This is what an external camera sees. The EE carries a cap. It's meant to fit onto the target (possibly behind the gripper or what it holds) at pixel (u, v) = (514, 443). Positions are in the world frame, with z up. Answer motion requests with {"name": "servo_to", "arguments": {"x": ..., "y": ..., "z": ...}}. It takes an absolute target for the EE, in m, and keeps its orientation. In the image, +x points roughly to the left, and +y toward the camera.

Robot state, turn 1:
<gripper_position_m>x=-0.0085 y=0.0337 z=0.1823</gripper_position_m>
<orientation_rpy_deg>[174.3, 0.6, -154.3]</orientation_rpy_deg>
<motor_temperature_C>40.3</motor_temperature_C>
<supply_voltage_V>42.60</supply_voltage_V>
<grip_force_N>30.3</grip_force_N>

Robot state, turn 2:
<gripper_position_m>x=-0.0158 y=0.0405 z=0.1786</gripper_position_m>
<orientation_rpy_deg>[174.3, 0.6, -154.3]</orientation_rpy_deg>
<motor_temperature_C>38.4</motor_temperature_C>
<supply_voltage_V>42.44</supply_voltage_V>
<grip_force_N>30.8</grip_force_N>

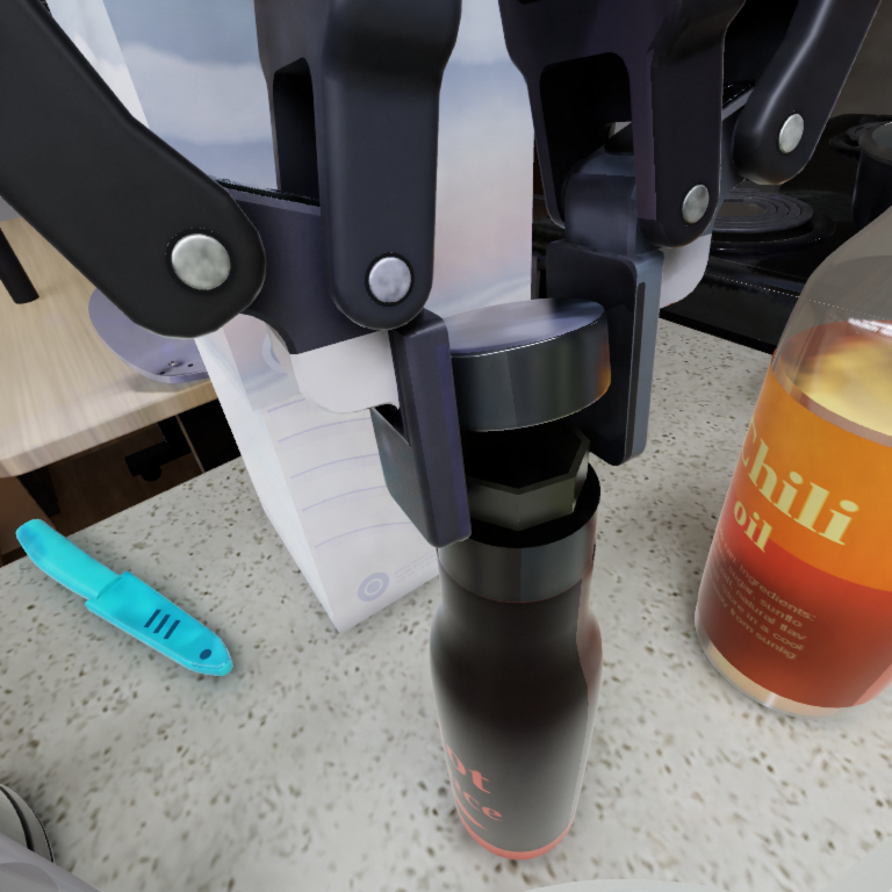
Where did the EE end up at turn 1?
x=-0.0085 y=0.0337 z=0.1823

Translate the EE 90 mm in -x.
{"name": "servo_to", "arguments": {"x": -0.1058, "y": 0.0405, "z": 0.1786}}

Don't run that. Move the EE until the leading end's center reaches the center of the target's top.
{"name": "servo_to", "arguments": {"x": -0.0163, "y": 0.0403, "z": 0.1676}}
